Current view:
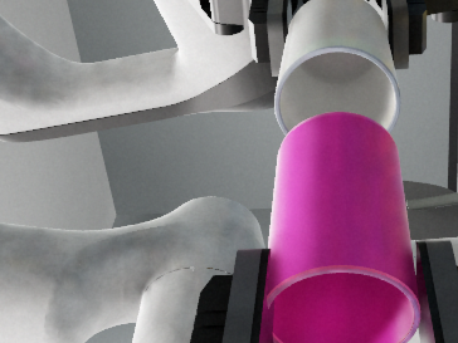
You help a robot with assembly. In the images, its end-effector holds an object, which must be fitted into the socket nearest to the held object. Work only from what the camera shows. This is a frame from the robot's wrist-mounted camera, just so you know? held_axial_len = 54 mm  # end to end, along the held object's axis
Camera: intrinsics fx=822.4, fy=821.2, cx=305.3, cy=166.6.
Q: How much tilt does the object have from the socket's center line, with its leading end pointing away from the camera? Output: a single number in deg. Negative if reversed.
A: -11.4
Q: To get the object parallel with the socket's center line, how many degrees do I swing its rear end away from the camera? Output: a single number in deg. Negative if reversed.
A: -11.4
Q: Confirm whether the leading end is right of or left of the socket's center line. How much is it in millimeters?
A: 0 mm
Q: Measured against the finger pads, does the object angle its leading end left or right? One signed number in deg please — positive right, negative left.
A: -0.2
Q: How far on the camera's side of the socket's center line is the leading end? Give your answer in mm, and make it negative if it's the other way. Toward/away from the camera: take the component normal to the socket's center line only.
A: +4
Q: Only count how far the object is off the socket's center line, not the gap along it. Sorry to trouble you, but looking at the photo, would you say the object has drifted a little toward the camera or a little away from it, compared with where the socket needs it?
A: toward
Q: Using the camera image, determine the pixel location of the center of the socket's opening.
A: (337, 105)
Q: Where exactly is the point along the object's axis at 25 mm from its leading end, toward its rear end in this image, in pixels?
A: (340, 223)
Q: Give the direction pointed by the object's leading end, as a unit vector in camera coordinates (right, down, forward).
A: [0.00, -0.68, 0.73]
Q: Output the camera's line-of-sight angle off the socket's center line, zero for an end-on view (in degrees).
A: 27.2
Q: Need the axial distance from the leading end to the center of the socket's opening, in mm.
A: 31
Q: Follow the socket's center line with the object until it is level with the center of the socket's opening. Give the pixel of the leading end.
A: (335, 94)
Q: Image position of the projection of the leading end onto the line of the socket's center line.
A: (340, 162)
